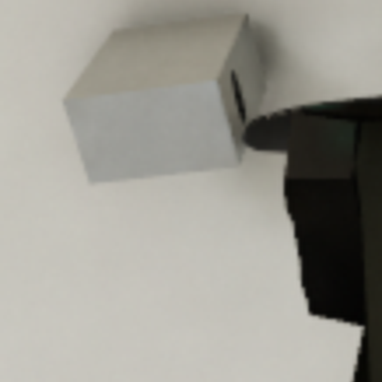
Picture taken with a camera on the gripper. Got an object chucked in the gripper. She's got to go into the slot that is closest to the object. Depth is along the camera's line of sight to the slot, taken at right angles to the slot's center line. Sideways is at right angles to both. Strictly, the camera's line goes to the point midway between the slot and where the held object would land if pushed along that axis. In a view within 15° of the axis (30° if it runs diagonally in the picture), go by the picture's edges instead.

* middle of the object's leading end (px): [243, 137]
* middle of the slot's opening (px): [238, 97]
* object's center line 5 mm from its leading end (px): [263, 134]
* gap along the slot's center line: 2.5 mm
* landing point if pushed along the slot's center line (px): [233, 138]
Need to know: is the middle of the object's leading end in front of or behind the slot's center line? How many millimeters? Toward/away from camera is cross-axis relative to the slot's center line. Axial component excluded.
Hard to tell from this view: somewhere between 10.0 mm in front and 1.0 mm behind. A closer look or another angle would help.
